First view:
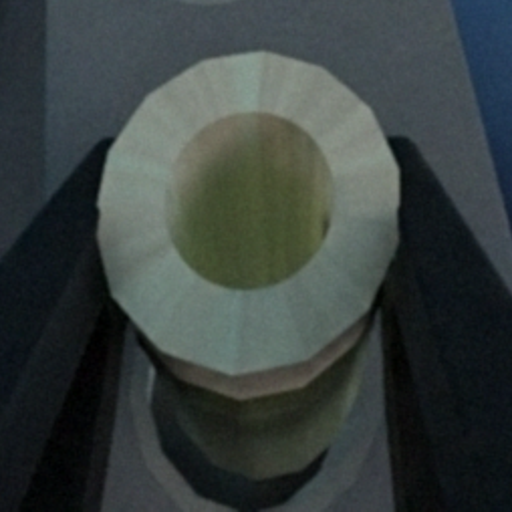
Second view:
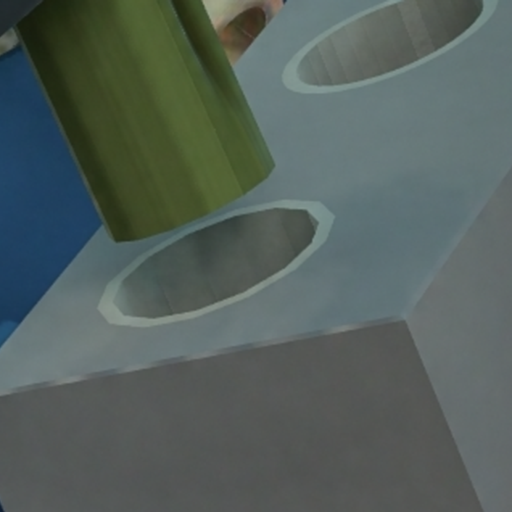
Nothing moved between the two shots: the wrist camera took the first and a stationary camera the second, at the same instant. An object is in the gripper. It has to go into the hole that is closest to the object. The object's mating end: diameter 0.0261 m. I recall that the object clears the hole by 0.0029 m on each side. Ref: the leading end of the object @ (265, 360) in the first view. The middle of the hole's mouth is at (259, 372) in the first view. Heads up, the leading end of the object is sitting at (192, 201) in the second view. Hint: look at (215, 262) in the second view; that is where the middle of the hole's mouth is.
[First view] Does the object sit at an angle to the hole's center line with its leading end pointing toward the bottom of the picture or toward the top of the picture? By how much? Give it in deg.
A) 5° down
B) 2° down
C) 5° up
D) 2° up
A
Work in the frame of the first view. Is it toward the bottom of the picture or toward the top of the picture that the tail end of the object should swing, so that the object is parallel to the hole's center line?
down
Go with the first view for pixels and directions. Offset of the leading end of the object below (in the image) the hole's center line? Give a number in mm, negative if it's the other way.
0
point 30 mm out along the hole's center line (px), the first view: (277, 342)
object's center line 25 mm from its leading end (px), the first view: (260, 311)
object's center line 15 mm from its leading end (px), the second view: (149, 107)
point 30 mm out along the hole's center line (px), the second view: (137, 78)
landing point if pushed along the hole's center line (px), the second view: (217, 261)
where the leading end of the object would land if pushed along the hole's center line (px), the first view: (259, 369)
